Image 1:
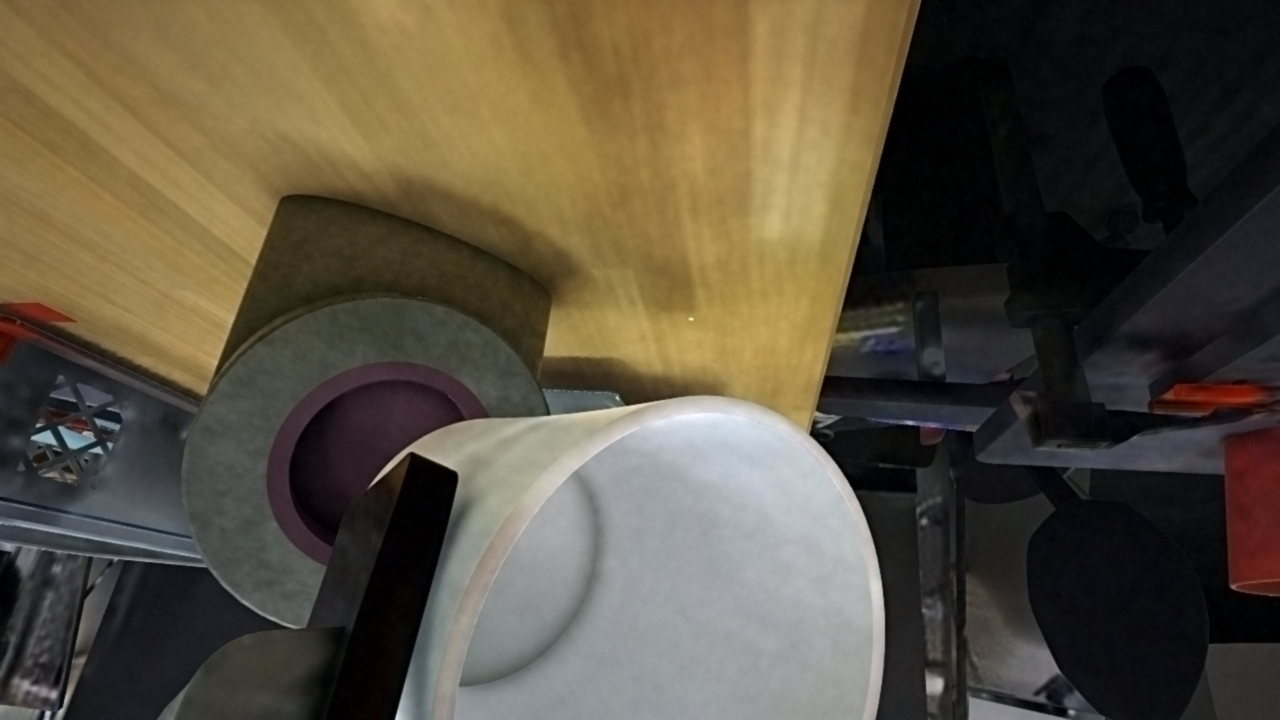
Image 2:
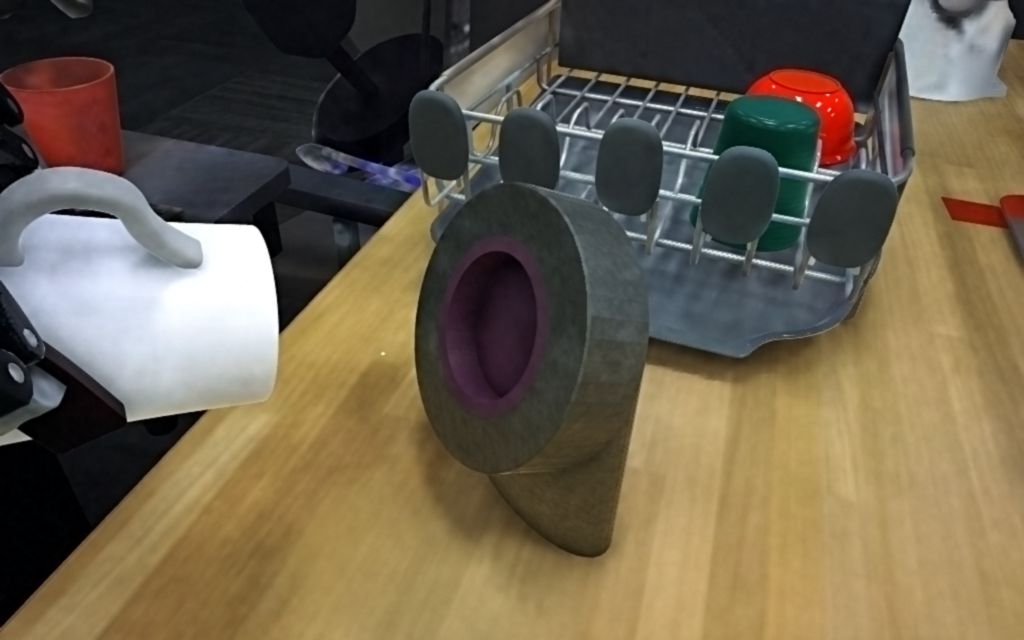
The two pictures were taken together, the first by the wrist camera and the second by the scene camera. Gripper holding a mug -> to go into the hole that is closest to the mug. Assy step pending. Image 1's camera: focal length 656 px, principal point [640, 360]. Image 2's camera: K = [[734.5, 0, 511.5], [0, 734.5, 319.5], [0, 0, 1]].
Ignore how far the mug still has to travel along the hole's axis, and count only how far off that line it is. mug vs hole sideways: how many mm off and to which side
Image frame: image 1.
7.3 mm, right
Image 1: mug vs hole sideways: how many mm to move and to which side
7.3 mm, left
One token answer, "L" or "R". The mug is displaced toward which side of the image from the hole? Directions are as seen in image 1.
R
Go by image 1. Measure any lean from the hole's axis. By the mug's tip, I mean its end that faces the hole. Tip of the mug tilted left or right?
Left
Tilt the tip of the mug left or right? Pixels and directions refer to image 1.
Right
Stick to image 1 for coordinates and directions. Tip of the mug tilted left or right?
Left
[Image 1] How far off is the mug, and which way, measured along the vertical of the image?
5.3 mm toward the top
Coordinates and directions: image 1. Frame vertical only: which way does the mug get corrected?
Toward the bottom
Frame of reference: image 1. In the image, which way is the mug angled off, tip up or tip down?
Tip down
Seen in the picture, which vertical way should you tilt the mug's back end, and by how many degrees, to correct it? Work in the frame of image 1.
Down, 10°
